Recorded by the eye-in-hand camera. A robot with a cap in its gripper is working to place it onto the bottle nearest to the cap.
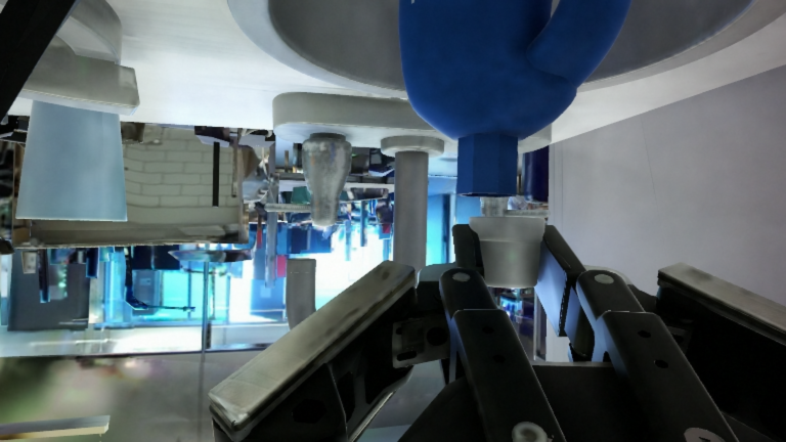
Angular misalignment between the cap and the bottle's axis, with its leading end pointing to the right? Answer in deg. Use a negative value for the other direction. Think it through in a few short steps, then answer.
Leading end at (506, 217)
20 mm back along its center line: (504, 275)
If it were straight, that would be at (505, 275)
The difference has a component of 0.3 px to the left
At about 3.0 px/mm, that's 0.3 / 3.0 = 0.1 mm
Its rear end leans asin(0.1 / 20) = 0° that way
Answer: 0

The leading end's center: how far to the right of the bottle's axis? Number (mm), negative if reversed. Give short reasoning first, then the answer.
Leading end at (506, 217), bottle at (486, 195)
Gap along the axis ≈ 6.8 mm
Pushed straight on, it lands at (506, 197)
Its miss has a component of 20.0 px to the right
Scale that way ≈ 3.05 px/mm
Offset = 20.0 / 3.05 = 6.6 mm
Answer: 6.6
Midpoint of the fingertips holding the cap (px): (501, 247)
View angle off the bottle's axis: 86 deg
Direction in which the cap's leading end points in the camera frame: [0.03, -1.00, 0.01]
